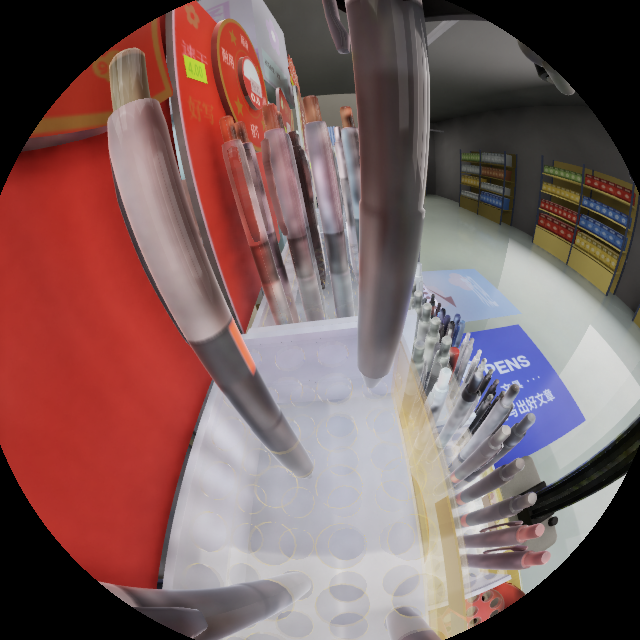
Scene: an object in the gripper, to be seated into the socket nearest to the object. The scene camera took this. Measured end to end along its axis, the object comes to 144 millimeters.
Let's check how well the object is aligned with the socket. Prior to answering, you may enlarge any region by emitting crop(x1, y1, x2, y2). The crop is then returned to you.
crop(270, 290, 440, 460)
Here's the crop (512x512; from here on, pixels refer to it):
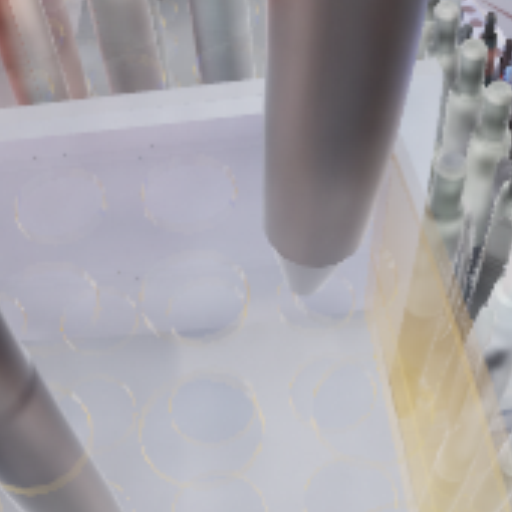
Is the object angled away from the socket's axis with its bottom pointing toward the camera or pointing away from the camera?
away
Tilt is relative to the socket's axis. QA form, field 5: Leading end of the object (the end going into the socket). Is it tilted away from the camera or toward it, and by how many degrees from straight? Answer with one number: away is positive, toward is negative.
10°
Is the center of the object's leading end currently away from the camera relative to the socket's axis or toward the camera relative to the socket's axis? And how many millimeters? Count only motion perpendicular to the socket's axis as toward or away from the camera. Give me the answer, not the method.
toward, 3.8 mm
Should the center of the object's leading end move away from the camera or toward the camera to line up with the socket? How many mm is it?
away, 3.8 mm
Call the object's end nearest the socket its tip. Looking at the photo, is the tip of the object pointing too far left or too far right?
It's pointing too far left.
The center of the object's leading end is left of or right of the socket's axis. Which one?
left
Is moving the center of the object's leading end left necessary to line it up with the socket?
no
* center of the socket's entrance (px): [344, 274]
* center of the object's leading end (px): [303, 284]
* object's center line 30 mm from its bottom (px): [333, 102]
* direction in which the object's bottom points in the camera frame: [0.09, 0.68, 0.73]
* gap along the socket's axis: 2.5 mm
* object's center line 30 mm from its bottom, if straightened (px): [311, 58]
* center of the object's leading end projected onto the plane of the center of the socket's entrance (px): [303, 297]
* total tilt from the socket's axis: 10°
